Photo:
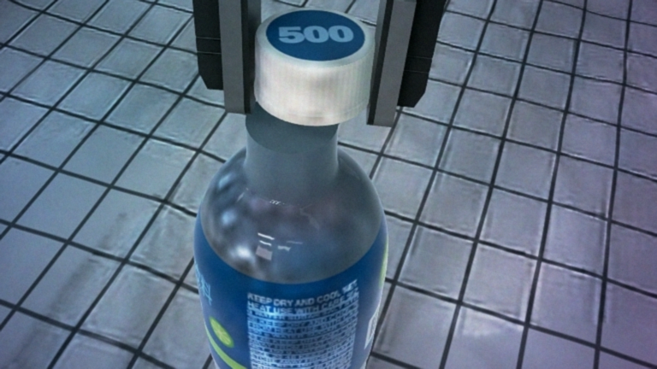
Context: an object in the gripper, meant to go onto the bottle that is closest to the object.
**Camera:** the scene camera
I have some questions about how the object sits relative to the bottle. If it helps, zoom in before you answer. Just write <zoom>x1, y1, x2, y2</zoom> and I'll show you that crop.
<zoom>180, 0, 420, 240</zoom>
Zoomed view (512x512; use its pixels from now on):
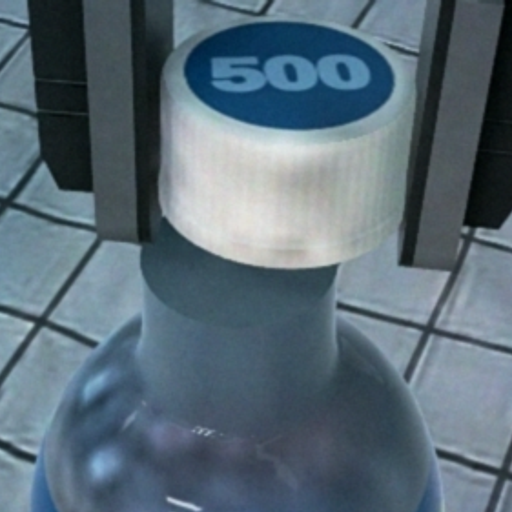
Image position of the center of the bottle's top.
[239, 257]
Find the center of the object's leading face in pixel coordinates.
[282, 193]
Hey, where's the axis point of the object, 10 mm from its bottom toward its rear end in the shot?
[286, 124]
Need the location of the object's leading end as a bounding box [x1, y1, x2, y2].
[157, 126, 405, 270]
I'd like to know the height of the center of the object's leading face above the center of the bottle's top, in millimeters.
6.3
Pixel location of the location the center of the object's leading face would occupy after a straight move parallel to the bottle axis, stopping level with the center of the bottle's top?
[281, 231]
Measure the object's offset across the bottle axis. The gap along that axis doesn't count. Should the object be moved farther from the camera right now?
No
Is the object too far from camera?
Yes
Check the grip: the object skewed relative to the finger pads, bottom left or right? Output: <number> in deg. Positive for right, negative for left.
0
